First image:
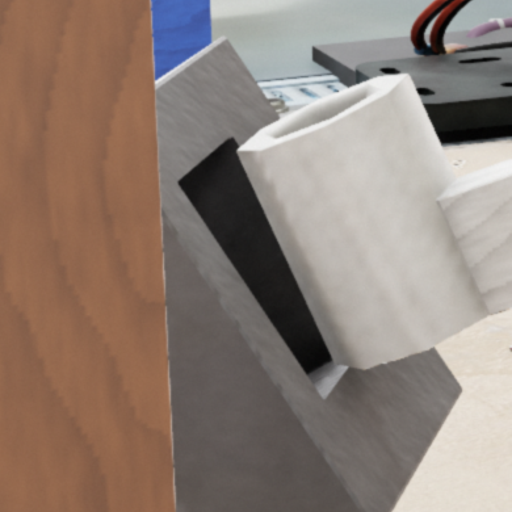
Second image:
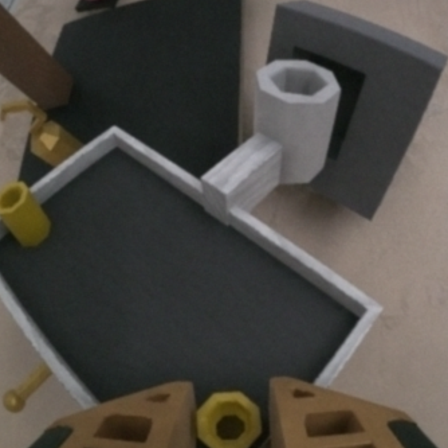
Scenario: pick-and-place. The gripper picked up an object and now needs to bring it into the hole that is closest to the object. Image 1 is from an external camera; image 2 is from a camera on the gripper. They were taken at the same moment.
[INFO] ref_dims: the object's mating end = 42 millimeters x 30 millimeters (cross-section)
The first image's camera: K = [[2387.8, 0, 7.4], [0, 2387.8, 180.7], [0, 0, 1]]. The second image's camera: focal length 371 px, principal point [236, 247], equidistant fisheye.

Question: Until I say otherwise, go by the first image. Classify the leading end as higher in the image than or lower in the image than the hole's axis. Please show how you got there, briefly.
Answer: Leading end at [297, 246], hole at [276, 263]
Gap along the axis ≈ 5.2 mm
Pushed straight in, it lands at [274, 260]
Its miss has a component of 3.7 px up in the image
Scale that way ≈ 5.64 px/mm
Offset = 3.7 / 5.64 = 0.7 mm
Answer: Higher
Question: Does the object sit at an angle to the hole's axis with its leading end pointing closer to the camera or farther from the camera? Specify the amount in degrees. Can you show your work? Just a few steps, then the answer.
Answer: If it were straight, the object would be seen about 68° from end-on
It's seen about 64° from end-on
Its rear end leans 68 - 64 = 4° closer to the camera, so its leading end points farther from the camera
Answer: 4° farther
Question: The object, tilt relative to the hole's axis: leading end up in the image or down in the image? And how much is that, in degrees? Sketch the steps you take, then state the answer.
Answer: Leading end at [297, 246]
30 mm back along its center line: [448, 194]
If it were straight, that would be at [437, 161]
The difference has a component of 33.4 px down in the image
At about 5.88 px/mm, that's 33.4 / 5.88 = 5.7 mm
Its rear end leans asin(5.7 / 30) = 11° that way, so its leading end points up in the image
Answer: 11° up
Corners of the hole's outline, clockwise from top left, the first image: [177, 182], [231, 135], [368, 339], [324, 400]
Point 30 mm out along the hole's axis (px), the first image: [414, 179]
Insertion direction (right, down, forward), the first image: [-0.74, 0.50, 0.45]
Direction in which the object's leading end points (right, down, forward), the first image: [-0.79, 0.31, 0.53]
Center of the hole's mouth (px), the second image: [316, 104]
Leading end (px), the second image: [312, 107]
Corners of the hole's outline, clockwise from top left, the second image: [294, 45], [366, 74], [336, 161], [275, 131]
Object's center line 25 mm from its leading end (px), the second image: [278, 134]
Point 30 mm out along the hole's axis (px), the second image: [285, 129]
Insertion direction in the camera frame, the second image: [0.56, -0.59, 0.58]
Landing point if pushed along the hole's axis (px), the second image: [317, 103]
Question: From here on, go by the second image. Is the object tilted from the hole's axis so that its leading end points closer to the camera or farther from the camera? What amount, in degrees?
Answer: 12° closer
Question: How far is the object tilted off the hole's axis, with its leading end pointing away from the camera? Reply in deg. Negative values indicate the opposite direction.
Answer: -12
